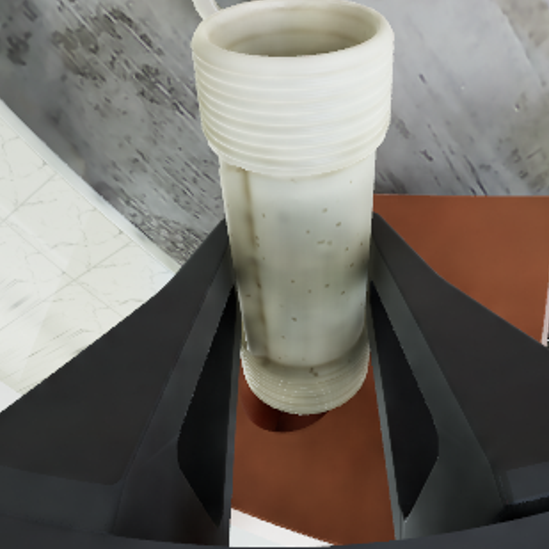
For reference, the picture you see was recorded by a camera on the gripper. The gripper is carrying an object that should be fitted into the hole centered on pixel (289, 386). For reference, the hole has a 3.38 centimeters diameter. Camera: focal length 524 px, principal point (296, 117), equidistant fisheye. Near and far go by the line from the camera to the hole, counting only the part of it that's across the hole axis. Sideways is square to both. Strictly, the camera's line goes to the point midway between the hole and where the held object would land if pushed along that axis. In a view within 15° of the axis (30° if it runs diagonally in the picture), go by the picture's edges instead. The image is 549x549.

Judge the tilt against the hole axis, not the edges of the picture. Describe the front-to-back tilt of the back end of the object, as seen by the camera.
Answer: Leaning toward the camera

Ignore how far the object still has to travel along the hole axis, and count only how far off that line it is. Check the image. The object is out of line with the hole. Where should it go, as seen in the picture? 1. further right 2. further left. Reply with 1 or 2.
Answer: 2

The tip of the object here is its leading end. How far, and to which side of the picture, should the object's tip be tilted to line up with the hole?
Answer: 14° to the right

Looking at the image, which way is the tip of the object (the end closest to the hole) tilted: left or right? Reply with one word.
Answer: left

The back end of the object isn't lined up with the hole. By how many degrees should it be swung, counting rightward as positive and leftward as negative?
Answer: -14°

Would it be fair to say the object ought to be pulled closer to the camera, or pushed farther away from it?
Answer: pushed

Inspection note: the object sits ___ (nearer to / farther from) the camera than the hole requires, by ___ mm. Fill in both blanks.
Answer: Nearer to, 21.0 mm

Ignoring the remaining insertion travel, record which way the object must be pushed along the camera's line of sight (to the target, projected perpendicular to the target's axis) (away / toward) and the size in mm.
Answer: Away, 21.0 mm
